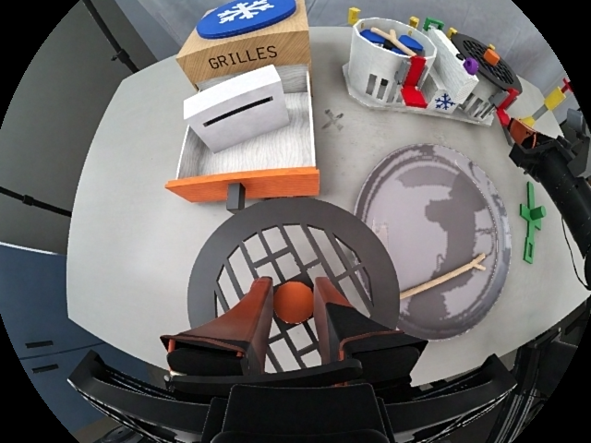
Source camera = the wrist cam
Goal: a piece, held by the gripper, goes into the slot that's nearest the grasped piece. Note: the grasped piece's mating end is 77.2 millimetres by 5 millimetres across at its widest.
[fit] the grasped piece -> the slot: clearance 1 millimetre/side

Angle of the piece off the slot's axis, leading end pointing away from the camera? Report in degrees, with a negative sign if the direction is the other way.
6
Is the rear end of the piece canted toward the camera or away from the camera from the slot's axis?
Toward
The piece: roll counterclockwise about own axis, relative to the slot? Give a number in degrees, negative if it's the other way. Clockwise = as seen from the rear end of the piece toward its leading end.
-9
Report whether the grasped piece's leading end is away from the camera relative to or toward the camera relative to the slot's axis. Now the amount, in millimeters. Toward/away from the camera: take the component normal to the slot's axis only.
Toward, 29.9 mm
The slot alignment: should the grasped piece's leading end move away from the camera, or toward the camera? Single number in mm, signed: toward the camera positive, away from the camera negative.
-29.9
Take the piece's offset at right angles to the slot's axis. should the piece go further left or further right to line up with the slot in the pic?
further right
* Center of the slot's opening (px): (237, 110)
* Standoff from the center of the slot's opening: 131.6 mm
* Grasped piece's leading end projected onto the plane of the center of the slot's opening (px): (221, 95)
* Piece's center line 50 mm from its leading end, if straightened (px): (267, 273)
